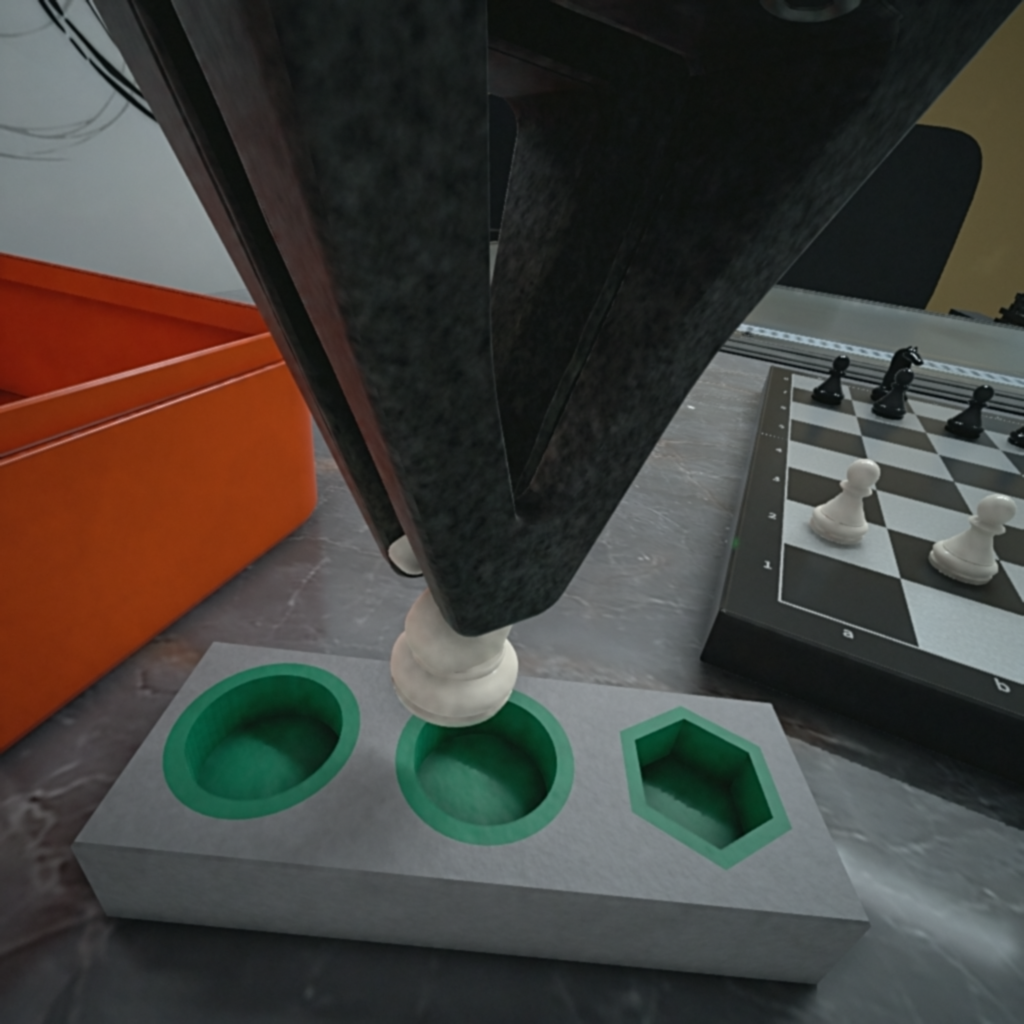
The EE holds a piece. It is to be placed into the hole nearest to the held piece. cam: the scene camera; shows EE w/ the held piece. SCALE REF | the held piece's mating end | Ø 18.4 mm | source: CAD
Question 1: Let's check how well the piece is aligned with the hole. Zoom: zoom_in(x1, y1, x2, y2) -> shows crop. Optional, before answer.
zoom_in(230, 510, 640, 920)
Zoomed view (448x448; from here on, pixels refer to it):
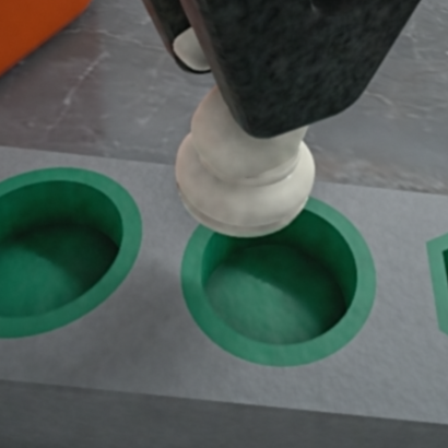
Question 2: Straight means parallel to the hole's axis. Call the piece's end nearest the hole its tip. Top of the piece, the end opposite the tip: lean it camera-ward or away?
Camera-ward
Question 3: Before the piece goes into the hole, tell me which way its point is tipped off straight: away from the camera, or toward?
Toward
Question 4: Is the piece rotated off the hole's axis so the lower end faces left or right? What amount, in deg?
left, 3°
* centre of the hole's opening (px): (279, 266)
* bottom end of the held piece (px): (242, 187)
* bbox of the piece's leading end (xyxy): [175, 142, 306, 241]
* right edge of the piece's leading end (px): (306, 197)
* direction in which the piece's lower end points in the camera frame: [-0.17, 0.87, 0.47]
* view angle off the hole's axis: 36°
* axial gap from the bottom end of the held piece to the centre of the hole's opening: 16.6 mm
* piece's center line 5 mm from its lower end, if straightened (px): (244, 161)
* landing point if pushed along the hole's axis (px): (235, 264)
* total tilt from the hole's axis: 4°
